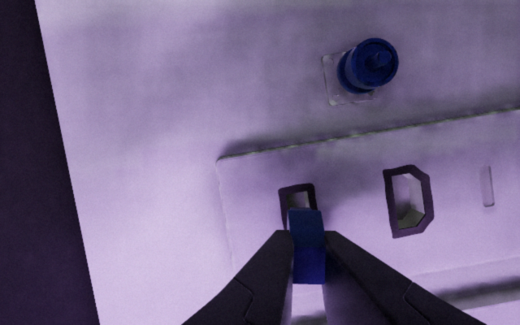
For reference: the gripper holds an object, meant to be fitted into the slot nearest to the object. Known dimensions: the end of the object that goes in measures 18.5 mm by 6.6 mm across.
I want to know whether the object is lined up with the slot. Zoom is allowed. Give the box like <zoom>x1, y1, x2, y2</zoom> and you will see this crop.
<zoom>210, 150, 370, 310</zoom>
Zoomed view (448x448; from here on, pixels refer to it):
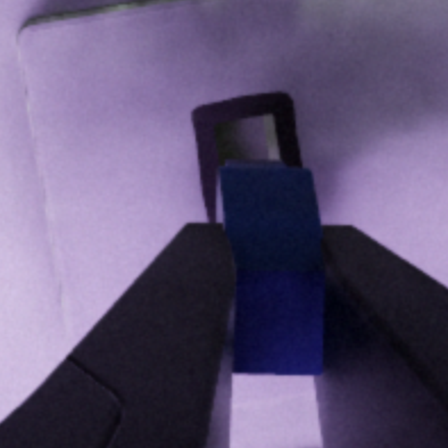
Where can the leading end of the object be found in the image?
(252, 239)
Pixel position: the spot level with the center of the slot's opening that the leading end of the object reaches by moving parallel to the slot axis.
(246, 228)
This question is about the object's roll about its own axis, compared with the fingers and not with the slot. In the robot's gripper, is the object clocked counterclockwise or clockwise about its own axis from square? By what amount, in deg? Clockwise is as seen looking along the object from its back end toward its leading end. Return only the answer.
0°
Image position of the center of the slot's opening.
(256, 198)
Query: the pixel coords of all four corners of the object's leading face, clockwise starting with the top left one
(225, 159), (283, 160), (279, 318), (221, 317)
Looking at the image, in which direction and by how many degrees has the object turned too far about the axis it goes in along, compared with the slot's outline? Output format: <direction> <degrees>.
clockwise 10
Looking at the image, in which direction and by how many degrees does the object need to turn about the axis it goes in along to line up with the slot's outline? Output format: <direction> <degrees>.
counterclockwise 10
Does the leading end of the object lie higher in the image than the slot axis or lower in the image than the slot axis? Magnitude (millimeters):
3.6 mm lower
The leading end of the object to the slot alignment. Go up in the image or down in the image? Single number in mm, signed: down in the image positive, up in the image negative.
-3.6
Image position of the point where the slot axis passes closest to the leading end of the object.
(263, 208)
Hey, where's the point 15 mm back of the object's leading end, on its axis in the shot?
(265, 282)
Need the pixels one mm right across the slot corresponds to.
8.4
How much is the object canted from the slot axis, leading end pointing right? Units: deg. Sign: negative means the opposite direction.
3
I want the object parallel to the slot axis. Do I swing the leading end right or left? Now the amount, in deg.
3° left
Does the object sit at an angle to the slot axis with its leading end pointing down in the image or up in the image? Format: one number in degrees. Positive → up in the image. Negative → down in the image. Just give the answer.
2
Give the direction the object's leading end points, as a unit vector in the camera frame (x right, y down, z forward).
[0.01, -0.10, 0.99]
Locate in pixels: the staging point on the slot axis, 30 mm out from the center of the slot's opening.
(304, 269)
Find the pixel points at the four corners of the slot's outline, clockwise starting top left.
(212, 123), (274, 112), (299, 271), (237, 282)
